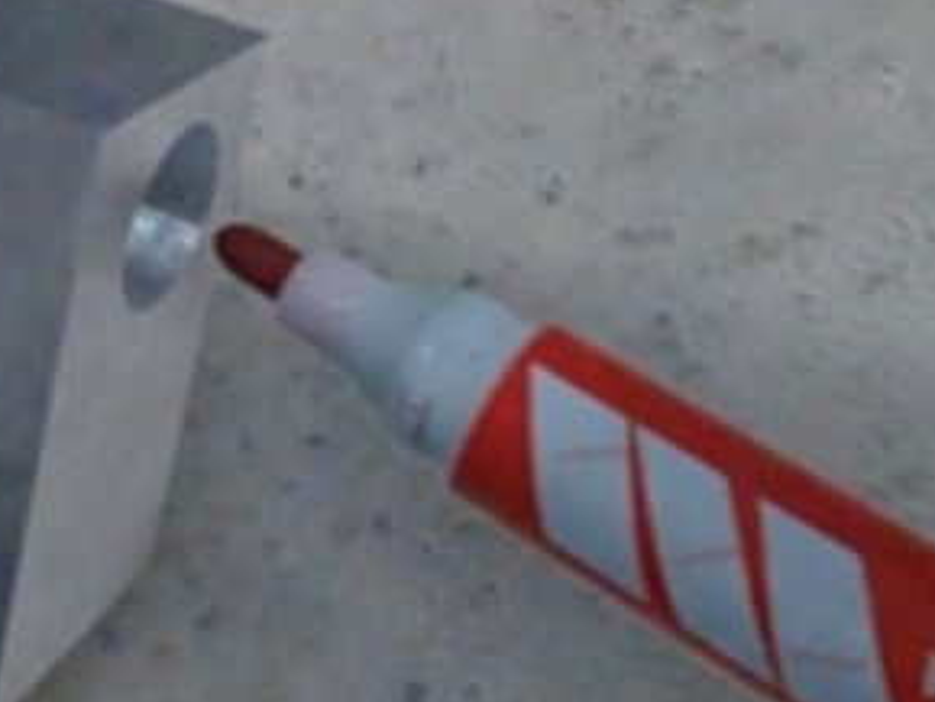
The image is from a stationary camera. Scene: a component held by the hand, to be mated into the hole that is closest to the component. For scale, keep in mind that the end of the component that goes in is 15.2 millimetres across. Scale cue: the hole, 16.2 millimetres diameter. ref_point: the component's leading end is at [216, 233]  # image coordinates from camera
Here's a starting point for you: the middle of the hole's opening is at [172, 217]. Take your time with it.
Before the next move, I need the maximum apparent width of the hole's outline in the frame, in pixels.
203
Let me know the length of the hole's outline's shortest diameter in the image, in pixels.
67
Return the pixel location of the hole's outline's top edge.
[209, 122]
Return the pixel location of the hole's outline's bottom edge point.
[135, 312]
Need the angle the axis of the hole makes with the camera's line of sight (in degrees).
71
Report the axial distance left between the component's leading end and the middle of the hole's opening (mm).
1
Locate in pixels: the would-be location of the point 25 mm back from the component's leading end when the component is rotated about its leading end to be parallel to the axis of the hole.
[514, 352]
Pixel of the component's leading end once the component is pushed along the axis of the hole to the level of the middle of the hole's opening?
[201, 227]
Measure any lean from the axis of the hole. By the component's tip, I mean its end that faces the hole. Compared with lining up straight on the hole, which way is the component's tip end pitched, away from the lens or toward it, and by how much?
Away from the lens, 4°
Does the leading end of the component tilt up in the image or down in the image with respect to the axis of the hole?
Up
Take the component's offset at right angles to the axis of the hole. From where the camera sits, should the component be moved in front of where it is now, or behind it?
in front
